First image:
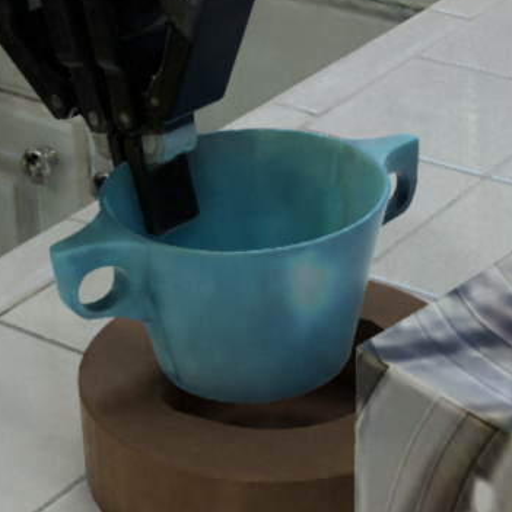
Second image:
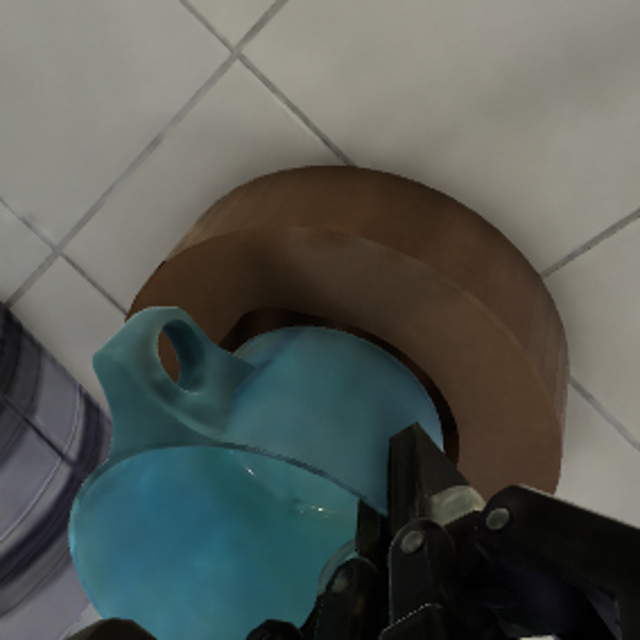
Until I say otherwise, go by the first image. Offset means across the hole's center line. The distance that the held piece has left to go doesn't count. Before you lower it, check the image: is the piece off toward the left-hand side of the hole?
Yes

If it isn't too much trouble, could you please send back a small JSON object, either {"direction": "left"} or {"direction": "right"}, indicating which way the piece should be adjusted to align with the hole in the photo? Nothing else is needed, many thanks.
{"direction": "right"}

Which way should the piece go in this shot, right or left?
It should go right.

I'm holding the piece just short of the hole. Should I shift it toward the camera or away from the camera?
I should shift it toward the camera.
